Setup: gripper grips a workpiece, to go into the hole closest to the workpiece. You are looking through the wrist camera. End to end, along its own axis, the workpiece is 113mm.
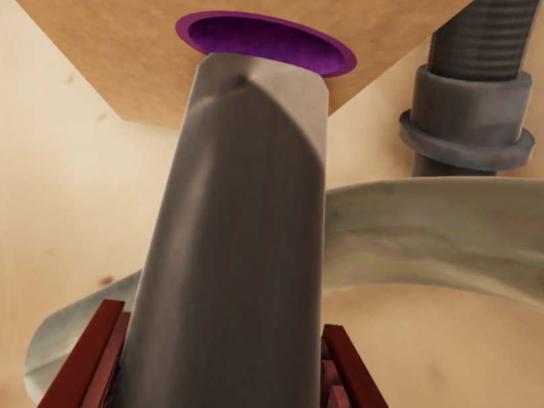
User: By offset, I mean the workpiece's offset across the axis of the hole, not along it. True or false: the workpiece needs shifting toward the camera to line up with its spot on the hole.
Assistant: True
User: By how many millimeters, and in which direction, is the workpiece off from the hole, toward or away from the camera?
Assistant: 3 mm away from the camera
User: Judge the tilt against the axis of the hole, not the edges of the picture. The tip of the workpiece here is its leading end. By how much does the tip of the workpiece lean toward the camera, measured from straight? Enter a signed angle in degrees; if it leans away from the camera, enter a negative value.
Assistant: 7.2°
